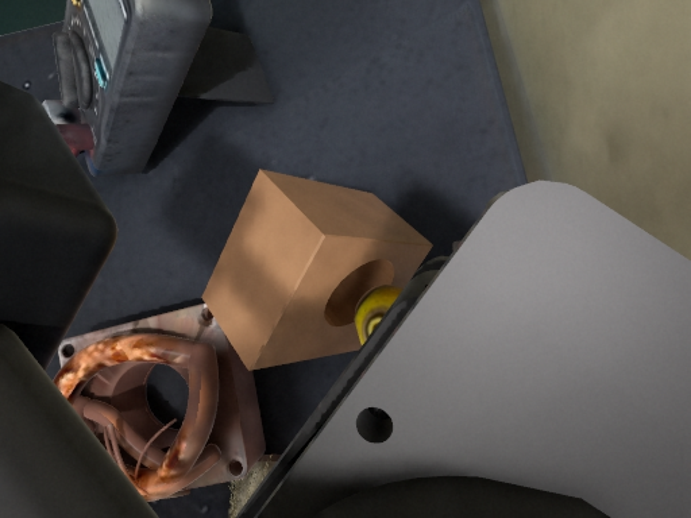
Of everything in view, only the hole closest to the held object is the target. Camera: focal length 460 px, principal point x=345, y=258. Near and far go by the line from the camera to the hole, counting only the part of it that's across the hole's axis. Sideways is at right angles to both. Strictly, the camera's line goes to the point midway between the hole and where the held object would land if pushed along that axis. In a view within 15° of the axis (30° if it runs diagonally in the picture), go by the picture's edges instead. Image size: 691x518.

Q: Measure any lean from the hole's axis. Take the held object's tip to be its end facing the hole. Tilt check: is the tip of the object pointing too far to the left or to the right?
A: left
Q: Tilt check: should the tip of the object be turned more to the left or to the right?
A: right
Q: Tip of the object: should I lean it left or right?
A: Right.
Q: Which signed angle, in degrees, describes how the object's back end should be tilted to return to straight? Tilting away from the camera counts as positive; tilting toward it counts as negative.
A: -7°
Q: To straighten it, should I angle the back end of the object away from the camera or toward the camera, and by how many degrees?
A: Toward the camera, 7 degrees
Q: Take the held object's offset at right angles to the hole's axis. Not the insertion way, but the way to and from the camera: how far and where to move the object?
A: 2.0 mm closer to the camera
